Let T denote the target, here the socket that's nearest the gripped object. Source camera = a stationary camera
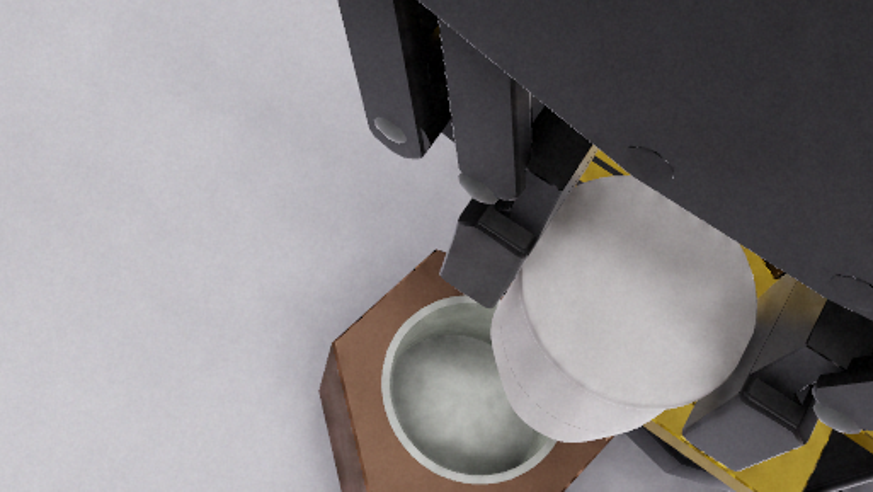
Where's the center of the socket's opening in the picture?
(475, 386)
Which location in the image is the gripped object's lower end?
(579, 351)
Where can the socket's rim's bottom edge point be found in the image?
(478, 476)
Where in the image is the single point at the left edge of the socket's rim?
(389, 383)
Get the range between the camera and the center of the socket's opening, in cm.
16.2 cm
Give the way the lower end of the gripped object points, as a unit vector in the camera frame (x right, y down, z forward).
[-0.11, 0.45, 0.89]
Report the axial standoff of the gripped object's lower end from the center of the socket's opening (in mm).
16 mm
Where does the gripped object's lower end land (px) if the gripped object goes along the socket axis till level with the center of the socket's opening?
(548, 384)
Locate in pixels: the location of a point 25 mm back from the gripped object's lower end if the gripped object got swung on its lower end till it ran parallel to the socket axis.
(642, 286)
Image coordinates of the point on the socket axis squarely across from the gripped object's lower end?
(500, 352)
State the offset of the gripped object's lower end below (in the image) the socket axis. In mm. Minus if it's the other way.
-1
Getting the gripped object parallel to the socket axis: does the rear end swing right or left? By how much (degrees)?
right, 1°
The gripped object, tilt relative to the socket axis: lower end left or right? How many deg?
right, 1°
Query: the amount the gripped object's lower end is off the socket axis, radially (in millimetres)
10 mm
